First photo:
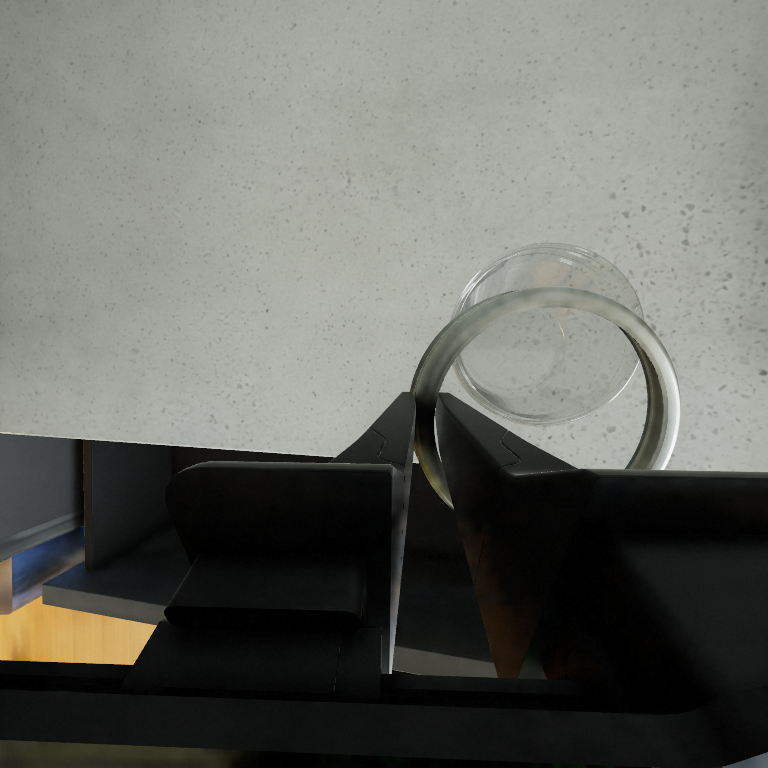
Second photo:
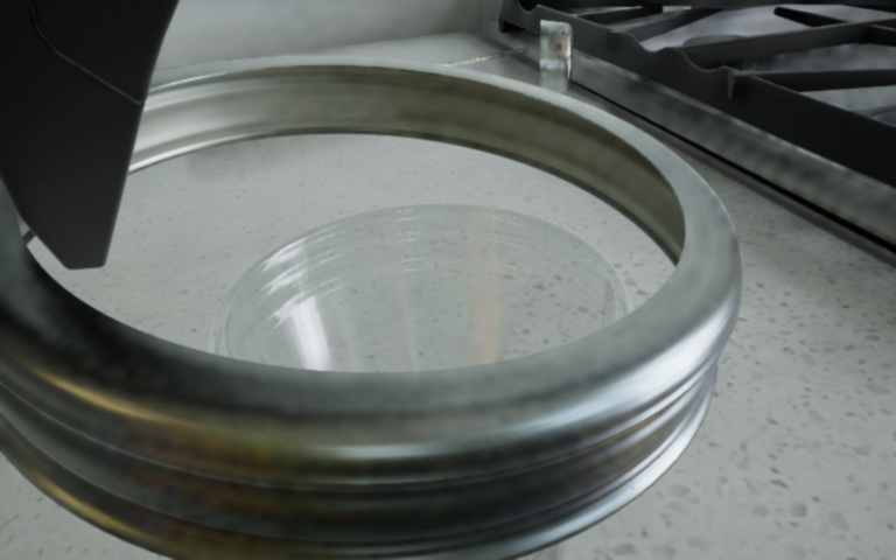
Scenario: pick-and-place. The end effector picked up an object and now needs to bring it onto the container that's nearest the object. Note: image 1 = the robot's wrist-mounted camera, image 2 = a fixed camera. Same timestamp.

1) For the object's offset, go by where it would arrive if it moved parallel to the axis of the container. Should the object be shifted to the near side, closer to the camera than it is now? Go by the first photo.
No
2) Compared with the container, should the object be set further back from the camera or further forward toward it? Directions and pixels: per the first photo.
Further back
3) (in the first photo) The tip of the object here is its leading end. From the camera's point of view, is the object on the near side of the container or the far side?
The near side.
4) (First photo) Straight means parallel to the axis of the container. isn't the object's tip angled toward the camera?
yes
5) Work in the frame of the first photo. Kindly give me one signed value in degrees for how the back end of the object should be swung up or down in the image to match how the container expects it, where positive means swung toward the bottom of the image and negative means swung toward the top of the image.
-5°
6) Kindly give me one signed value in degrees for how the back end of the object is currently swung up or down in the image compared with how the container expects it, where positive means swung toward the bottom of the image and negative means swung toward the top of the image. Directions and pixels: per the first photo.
+5°
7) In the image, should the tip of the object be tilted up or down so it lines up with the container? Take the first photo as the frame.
down
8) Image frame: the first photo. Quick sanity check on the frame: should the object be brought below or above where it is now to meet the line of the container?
Above
